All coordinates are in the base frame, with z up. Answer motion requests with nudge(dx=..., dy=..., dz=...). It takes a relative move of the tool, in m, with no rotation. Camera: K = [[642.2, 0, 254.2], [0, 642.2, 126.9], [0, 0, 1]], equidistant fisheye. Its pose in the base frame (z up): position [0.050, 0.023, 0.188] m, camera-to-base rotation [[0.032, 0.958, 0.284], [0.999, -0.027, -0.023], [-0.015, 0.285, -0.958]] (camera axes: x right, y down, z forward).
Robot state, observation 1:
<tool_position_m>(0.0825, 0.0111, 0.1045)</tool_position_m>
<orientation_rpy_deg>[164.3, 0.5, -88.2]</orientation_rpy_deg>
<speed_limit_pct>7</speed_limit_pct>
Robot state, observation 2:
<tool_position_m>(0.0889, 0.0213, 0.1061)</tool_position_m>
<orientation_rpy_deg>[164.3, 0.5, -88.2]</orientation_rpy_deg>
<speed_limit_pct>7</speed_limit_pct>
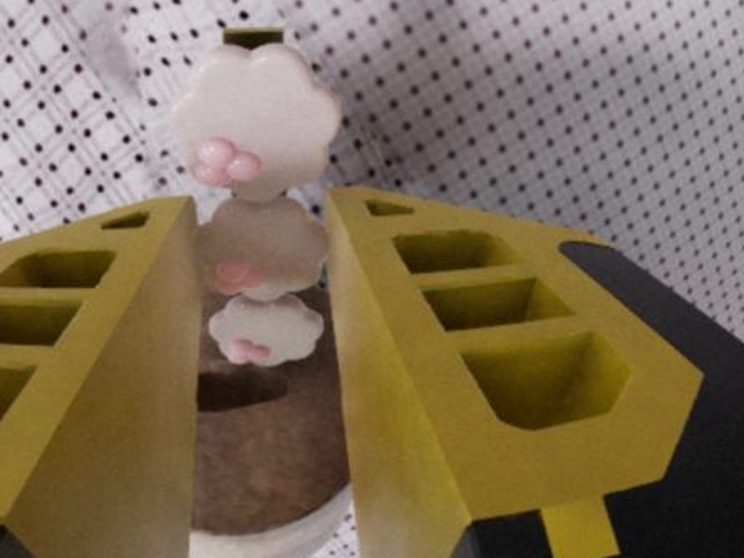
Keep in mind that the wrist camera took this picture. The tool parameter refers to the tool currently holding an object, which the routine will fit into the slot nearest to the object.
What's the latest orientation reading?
[164.3, 0.5, -88.2]

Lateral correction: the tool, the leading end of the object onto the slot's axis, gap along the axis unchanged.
nudge(dx=0.0015, dy=-0.0073, dz=0.0032)

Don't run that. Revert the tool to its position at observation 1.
nudge(dx=-0.0064, dy=-0.0102, dz=-0.0016)

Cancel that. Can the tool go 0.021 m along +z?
nudge(dx=0.0000, dy=0.0000, dz=0.0210)
